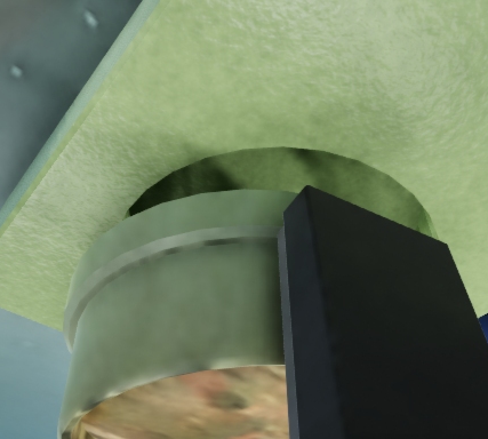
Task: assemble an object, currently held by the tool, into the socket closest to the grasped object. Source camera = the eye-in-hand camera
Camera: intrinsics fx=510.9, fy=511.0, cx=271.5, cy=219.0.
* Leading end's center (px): (245, 304)
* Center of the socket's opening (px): (276, 278)
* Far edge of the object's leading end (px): (247, 378)
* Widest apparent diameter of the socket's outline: 326 px
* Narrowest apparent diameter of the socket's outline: 215 px
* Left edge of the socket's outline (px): (114, 277)
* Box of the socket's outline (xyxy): [113, 146, 439, 363]
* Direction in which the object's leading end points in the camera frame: [-0.07, -0.73, 0.68]
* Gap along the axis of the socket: 7 mm
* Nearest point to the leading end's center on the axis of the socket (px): (276, 303)
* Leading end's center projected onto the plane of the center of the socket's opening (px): (246, 279)
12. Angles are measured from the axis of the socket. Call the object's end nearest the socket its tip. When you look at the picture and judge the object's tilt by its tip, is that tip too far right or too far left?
The tip is too far left.
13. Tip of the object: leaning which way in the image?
Left
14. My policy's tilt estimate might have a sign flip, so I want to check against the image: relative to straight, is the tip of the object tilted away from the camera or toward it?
The tip is tilted toward the camera.
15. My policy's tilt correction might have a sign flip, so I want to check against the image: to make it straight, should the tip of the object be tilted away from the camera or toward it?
The tip should be tilted away from the camera.
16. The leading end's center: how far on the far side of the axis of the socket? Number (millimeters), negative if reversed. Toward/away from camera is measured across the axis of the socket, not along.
+1
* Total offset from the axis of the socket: 7 mm
